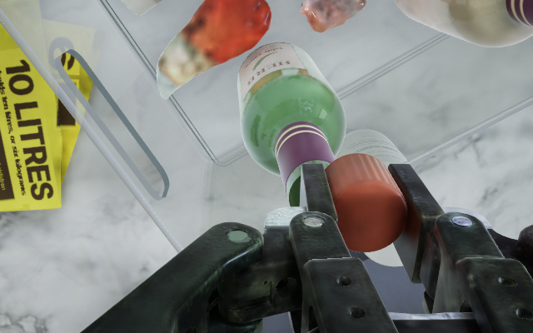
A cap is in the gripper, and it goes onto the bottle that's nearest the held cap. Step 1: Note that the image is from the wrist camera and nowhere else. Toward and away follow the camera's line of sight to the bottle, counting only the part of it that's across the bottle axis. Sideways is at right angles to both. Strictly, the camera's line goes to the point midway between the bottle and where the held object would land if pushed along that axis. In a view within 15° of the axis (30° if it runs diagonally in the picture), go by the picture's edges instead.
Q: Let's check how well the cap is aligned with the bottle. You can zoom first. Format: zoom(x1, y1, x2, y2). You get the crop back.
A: zoom(260, 103, 490, 333)
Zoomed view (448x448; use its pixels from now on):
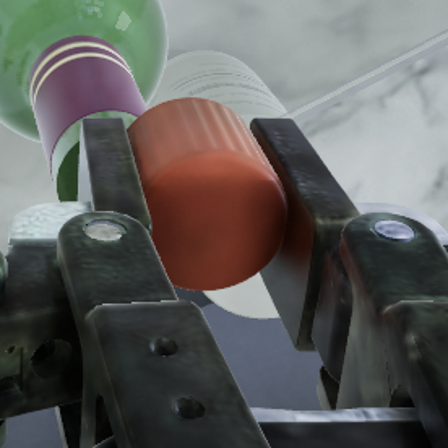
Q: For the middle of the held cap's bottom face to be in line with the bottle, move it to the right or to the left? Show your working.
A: Leading end at (185, 163), bottle at (114, 181)
Gap along the axis ≈ 8.2 mm
Pushed straight on, it lands at (174, 143)
Its miss has a component of 71.0 px to the right
Scale that way ≈ 5.74 px/mm
Offset = 71.0 / 5.74 = 12.4 mm
Answer: left
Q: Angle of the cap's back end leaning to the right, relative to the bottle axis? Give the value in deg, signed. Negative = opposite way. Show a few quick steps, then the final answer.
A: Leading end at (185, 163)
20 mm back along its center line: (208, 220)
If it were straight, that would be at (215, 221)
The difference has a component of 6.3 px to the left
At about 6.81 px/mm, that's 6.3 / 6.81 = 0.9 mm
Its back end leans asin(0.9 / 20) = 3° that way, so its leading end points to the right
Answer: -3
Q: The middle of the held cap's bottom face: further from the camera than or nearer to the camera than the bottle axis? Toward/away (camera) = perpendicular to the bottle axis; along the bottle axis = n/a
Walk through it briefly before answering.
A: Leading end at (185, 163), bottle at (114, 181)
Gap along the axis ≈ 8.2 mm
Pushed straight on, it lands at (174, 143)
Its miss has a component of 11.7 px nearer to the camera
Scale that way ≈ 5.08 px/mm
Offset = 11.7 / 5.08 = 2.3 mm
Answer: nearer
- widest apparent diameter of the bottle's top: 118 px
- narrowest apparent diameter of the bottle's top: 103 px
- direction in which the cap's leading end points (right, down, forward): [-0.01, -0.39, 0.92]
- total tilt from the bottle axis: 3 deg
